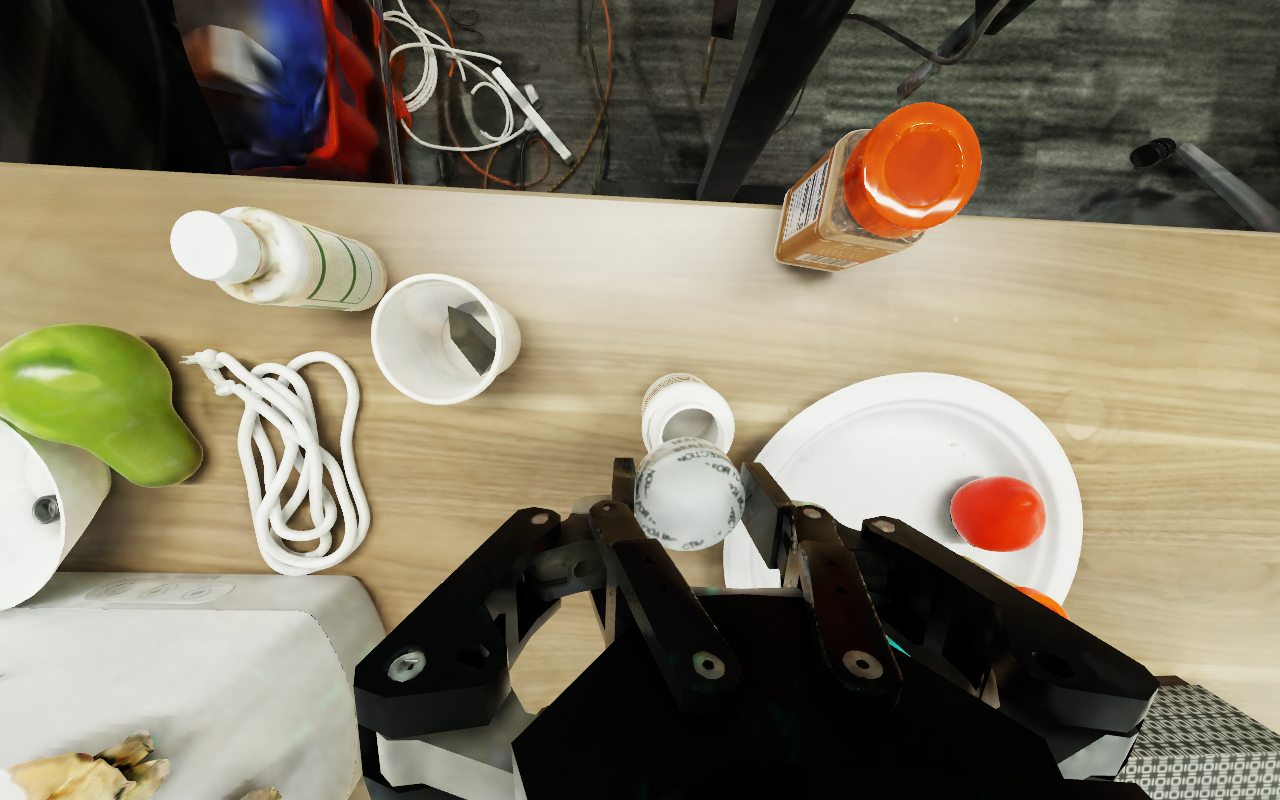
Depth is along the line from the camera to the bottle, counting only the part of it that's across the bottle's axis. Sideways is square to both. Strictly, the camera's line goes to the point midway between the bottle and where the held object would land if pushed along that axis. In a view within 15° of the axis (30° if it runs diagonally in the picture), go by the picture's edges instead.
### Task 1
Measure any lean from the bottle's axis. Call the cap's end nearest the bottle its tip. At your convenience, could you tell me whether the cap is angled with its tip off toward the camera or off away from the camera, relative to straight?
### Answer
Toward
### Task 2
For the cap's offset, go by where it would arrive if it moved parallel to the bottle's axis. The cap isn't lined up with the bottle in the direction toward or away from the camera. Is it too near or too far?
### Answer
Too far
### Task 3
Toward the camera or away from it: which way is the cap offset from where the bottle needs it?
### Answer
Away
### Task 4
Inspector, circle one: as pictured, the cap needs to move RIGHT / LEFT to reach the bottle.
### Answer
Right
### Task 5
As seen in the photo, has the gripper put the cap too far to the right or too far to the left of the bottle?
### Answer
It has put it too far to the left.
